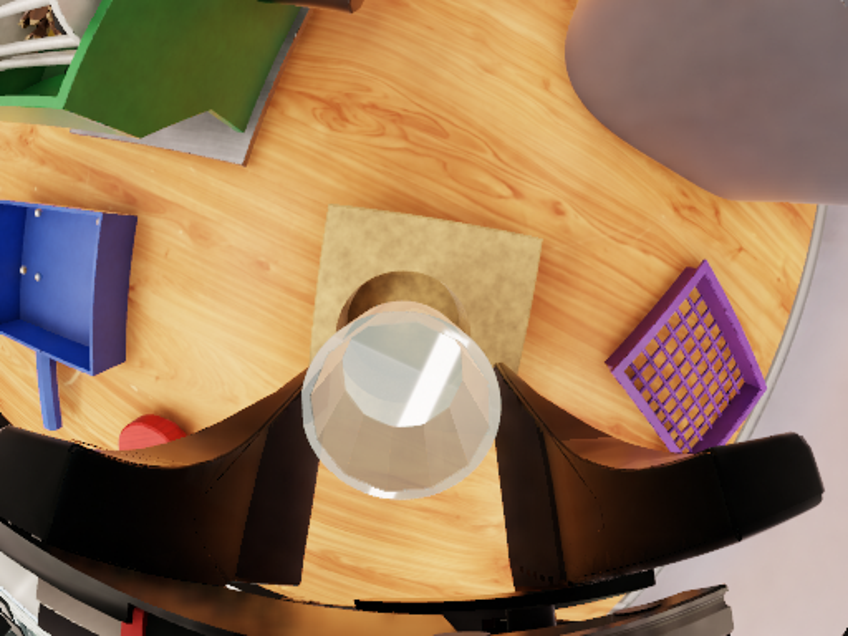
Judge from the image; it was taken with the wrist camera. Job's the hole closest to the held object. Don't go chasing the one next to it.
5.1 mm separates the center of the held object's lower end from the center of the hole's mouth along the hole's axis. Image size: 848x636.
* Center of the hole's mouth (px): x=403, y=339
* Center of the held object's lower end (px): x=402, y=366
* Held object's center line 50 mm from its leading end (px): x=401, y=397
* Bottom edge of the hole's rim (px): x=404, y=403
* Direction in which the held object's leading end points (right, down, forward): [-0.04, -0.09, 1.00]
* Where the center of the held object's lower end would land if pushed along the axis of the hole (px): x=402, y=363
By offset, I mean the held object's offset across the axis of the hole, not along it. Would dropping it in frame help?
No
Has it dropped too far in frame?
Yes
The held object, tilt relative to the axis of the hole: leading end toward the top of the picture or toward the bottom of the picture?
Down
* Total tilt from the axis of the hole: 4.4°
